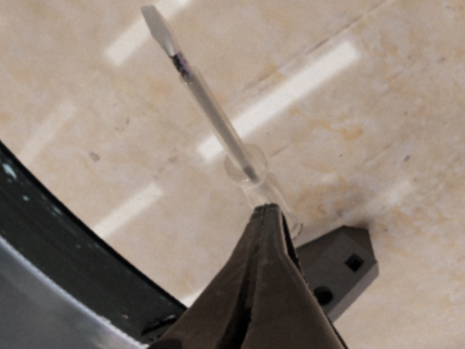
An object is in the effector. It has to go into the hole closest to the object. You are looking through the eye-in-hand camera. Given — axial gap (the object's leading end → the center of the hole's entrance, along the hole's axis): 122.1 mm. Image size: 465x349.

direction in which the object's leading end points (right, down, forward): [0.19, 0.47, 0.86]
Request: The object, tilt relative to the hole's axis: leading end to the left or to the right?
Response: left
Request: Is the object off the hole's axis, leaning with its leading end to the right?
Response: no
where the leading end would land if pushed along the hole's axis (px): (326, 287)
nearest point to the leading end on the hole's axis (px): (282, 242)
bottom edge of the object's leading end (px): (288, 241)
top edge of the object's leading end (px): (288, 217)
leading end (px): (288, 229)
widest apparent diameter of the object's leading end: 26 px
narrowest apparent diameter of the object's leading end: 24 px
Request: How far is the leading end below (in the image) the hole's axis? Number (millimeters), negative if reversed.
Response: -6
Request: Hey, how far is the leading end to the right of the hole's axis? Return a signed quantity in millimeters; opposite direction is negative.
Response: 3
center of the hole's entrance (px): (322, 295)
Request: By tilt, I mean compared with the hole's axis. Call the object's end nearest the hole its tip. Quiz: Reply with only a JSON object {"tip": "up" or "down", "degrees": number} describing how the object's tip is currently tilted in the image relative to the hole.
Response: {"tip": "up", "degrees": 5}
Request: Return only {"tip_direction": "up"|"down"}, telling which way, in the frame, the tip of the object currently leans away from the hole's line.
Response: {"tip_direction": "up"}
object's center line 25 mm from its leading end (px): (277, 212)
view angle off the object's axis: 20°
